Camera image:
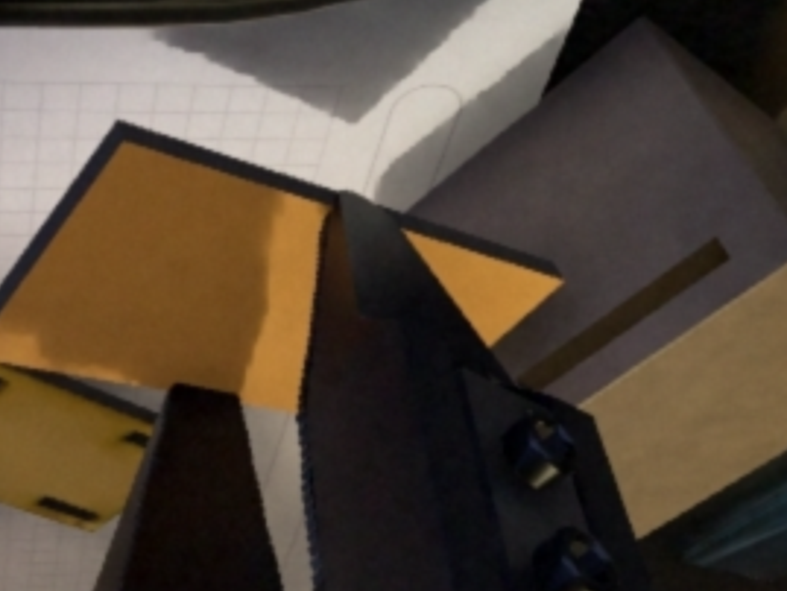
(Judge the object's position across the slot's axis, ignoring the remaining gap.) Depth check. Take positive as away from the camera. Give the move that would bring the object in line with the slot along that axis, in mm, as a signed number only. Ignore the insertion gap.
-6.9

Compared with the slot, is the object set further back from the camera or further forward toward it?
Further back

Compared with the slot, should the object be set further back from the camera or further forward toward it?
Further forward

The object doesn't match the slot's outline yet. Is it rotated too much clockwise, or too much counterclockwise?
It's rotated too much counterclockwise.

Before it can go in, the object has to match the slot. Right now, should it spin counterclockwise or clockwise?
clockwise

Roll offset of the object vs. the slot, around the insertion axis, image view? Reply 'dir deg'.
ccw 2.0

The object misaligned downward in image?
Yes

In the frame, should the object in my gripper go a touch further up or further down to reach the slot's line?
up

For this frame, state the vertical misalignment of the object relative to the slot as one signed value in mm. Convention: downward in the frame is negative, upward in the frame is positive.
-11.2 mm

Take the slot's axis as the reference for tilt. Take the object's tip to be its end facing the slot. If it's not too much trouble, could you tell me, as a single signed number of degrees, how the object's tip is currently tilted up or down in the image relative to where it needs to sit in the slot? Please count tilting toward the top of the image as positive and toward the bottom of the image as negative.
+8.9°

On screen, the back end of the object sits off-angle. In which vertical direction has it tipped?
Down

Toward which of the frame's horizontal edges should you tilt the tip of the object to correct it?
Toward the bottom edge
